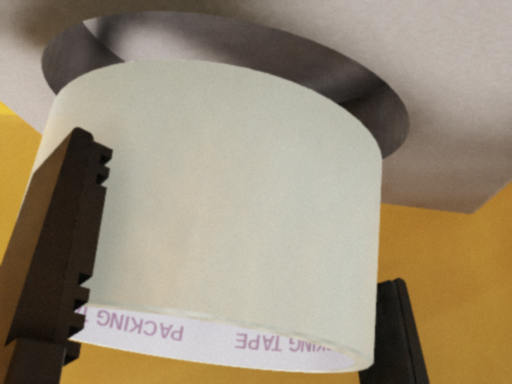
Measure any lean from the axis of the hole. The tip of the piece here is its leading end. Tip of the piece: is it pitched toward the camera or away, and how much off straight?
Away, 7°
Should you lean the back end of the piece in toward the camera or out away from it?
away
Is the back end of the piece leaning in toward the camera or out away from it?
toward
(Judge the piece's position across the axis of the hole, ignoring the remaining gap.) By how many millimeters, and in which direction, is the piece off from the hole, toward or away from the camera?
8.1 mm away from the camera
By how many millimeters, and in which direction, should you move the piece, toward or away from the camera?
8.1 mm toward the camera
